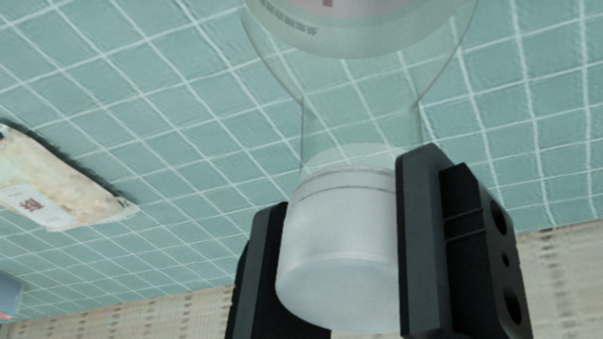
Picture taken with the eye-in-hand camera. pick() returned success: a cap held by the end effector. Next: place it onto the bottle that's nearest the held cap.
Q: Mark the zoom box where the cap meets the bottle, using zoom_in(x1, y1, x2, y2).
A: zoom_in(230, 79, 490, 339)
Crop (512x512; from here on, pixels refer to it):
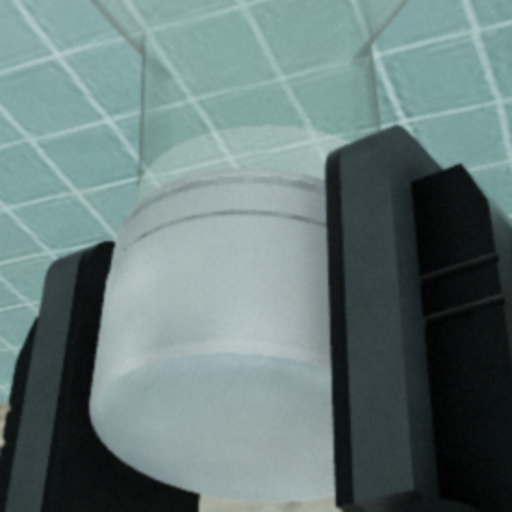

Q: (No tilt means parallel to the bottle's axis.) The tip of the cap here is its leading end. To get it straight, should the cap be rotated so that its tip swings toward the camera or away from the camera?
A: Toward the camera

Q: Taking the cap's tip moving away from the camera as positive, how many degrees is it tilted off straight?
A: 6°

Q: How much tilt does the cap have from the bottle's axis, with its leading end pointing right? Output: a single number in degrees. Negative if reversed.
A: 4

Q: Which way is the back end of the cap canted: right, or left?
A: It's canted left.

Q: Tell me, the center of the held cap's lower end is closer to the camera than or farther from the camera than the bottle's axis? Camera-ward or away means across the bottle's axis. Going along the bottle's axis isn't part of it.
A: Farther

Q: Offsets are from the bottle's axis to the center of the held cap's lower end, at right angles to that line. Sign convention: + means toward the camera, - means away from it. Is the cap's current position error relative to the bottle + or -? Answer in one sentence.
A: The error is -.
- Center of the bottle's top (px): [261, 198]
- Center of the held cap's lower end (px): [257, 259]
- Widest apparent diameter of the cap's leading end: 289 px
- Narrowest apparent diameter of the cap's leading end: 168 px
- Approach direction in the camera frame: [0.03, -0.83, 0.55]
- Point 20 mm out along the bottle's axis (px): [267, 375]
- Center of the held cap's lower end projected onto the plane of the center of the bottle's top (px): [256, 226]
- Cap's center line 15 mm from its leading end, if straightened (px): [262, 391]
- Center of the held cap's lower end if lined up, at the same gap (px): [262, 232]
